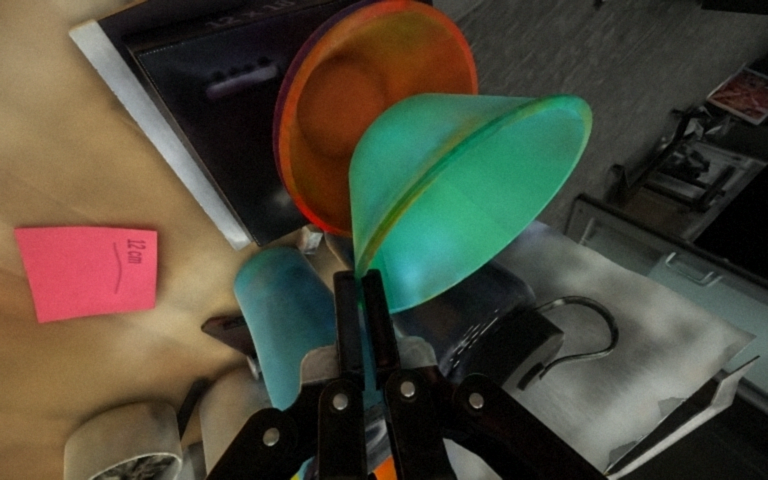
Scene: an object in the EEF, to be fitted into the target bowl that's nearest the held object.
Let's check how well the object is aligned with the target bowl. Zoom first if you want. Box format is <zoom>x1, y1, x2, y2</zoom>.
<zoom>190, 0, 600, 410</zoom>
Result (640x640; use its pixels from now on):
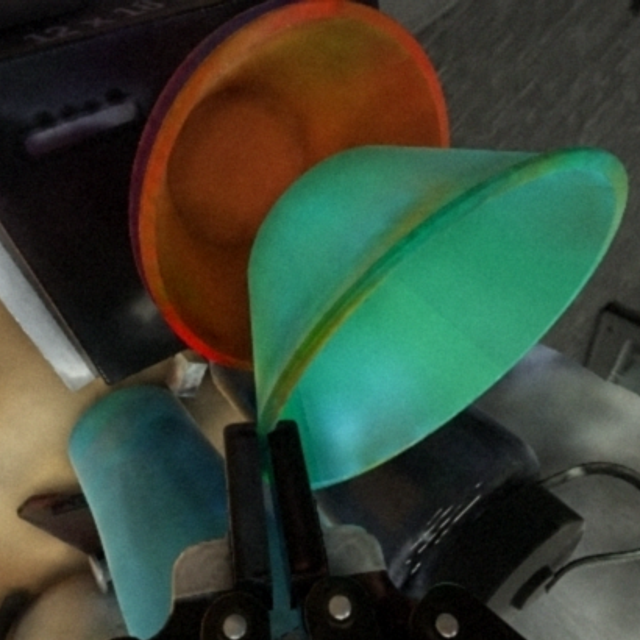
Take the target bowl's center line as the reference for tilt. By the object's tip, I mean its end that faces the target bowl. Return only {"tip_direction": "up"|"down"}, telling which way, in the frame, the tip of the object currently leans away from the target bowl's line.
{"tip_direction": "up"}
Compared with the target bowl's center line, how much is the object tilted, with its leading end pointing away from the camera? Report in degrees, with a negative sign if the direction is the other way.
-9
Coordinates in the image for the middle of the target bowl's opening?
[317, 219]
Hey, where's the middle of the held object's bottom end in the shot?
[331, 236]
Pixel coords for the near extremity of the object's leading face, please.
[269, 203]
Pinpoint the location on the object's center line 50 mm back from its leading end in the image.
[430, 342]
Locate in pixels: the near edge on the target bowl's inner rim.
[178, 131]
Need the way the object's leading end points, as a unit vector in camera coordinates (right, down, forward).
[-0.54, -0.71, 0.45]
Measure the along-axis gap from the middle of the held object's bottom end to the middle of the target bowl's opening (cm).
1.01 cm
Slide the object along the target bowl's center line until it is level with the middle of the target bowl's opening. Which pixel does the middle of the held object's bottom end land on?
[313, 225]
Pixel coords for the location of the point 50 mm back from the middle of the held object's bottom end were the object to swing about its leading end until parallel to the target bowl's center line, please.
[442, 306]
